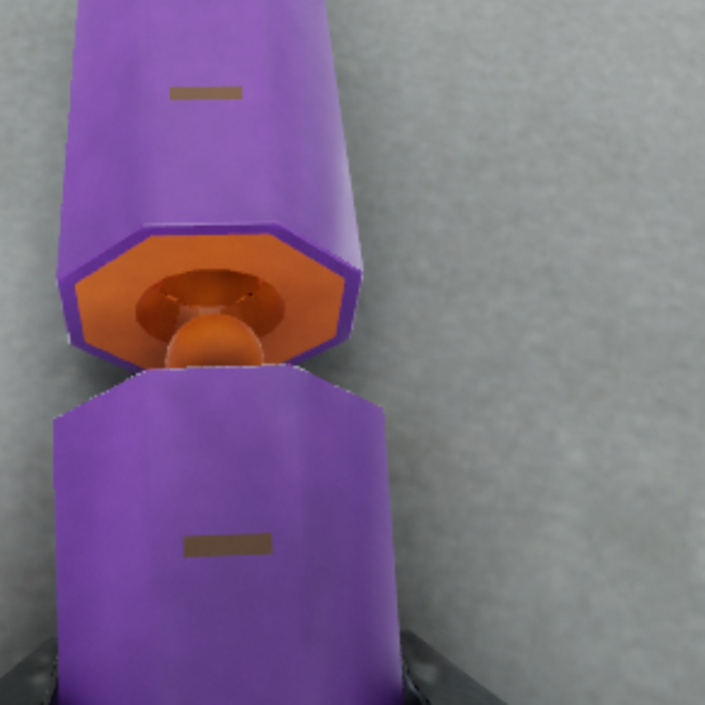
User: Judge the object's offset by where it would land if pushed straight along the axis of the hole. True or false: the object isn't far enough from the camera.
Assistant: True

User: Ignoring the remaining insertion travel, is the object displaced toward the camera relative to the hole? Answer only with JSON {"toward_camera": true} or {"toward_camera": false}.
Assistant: {"toward_camera": true}

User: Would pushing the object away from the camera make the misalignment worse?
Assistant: No
